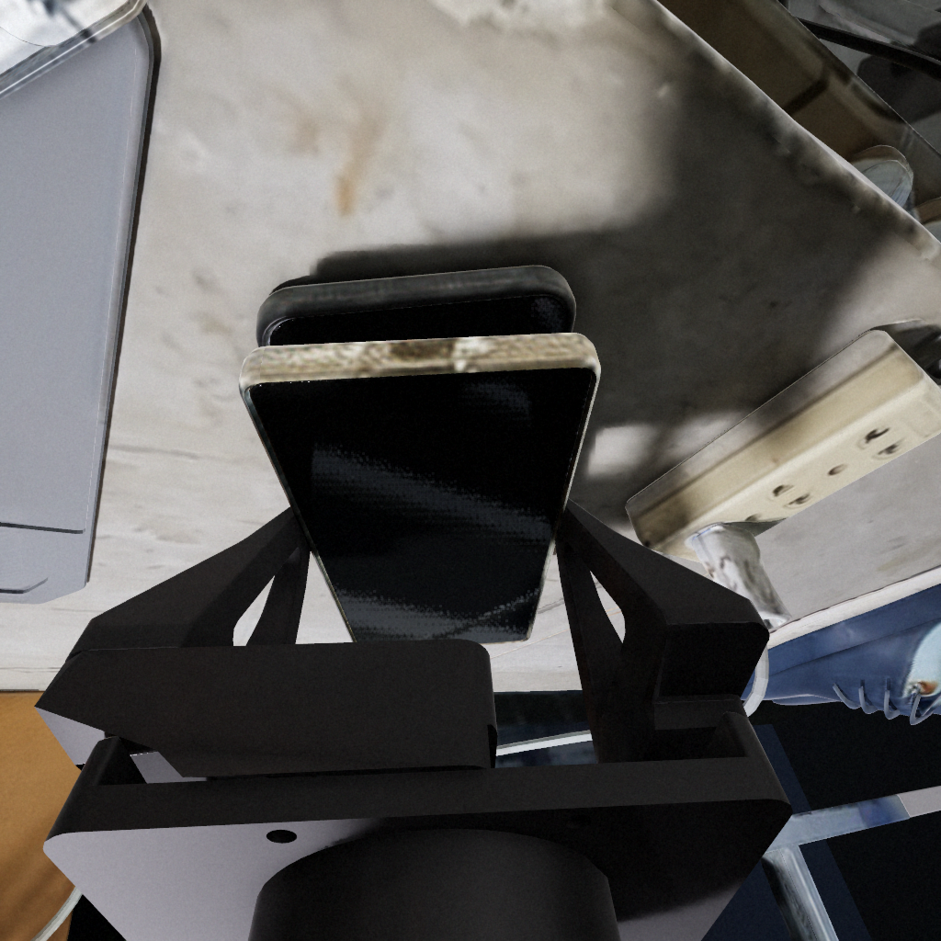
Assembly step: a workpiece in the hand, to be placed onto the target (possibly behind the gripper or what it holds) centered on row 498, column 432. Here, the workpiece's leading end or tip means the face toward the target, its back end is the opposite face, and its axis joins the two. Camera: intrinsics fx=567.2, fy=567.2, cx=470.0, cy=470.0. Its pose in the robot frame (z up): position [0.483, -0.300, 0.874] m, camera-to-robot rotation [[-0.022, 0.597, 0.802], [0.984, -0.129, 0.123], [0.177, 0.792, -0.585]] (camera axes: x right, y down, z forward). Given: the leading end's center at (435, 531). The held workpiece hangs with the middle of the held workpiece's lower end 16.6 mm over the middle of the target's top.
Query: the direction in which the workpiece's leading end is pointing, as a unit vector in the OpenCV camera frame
[-0.08, -0.80, 0.59]

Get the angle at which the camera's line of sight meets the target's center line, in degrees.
56.2°

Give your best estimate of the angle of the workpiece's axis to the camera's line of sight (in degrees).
59.7°

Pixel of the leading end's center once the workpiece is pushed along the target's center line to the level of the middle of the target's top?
(429, 491)

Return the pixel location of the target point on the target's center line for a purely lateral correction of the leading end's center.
(439, 538)

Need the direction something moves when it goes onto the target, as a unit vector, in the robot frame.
[0.00, 0.00, -1.00]

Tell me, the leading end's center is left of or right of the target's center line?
Left

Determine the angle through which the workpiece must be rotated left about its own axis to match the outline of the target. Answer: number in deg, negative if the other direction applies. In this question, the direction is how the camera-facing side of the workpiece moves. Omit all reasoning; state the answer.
-0.7

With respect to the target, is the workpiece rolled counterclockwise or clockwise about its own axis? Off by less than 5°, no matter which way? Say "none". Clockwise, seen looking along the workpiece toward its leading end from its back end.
none

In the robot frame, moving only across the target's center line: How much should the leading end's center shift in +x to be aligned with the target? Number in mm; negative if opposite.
4.7

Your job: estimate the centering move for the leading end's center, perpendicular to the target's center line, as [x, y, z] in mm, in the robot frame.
[4.7, 1.0, 0.0]

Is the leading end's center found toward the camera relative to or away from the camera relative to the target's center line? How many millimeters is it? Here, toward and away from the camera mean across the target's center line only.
Toward, 4.8 mm

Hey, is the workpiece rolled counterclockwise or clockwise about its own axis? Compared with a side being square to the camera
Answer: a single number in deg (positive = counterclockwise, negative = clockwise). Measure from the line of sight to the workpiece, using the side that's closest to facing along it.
0.8

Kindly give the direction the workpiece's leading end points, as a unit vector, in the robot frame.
[-0.01, 0.10, -1.00]

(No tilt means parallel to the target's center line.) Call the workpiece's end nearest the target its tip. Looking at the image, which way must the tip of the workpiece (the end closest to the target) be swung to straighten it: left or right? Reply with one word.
left

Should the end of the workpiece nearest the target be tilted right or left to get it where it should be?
left
